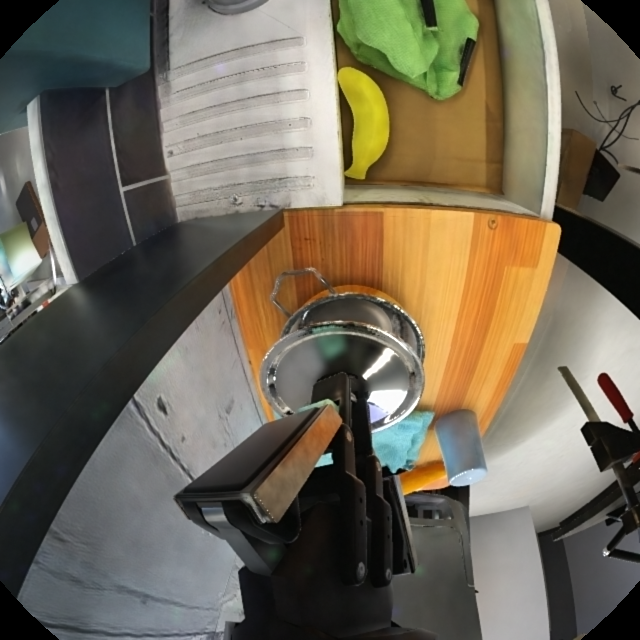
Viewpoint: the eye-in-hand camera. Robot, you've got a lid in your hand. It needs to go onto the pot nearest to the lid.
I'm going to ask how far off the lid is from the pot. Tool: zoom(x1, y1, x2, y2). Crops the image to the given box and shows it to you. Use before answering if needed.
zoom(200, 230, 460, 490)
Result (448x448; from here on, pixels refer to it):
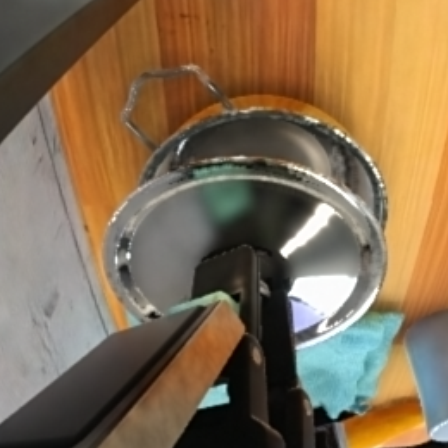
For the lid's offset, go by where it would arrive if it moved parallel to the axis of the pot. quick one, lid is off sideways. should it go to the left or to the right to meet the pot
to the right
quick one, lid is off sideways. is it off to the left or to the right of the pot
to the left
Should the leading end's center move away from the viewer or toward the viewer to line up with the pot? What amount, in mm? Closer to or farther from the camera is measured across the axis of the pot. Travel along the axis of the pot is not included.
0.1 mm toward
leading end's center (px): (244, 271)
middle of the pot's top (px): (260, 223)
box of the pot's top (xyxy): [134, 111, 388, 305]
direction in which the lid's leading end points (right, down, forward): [0.09, -0.55, 0.83]
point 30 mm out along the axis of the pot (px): (258, 281)
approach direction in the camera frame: [0.11, -0.55, 0.83]
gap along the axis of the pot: 25.6 mm
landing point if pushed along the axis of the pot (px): (247, 223)
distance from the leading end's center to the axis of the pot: 5.2 mm
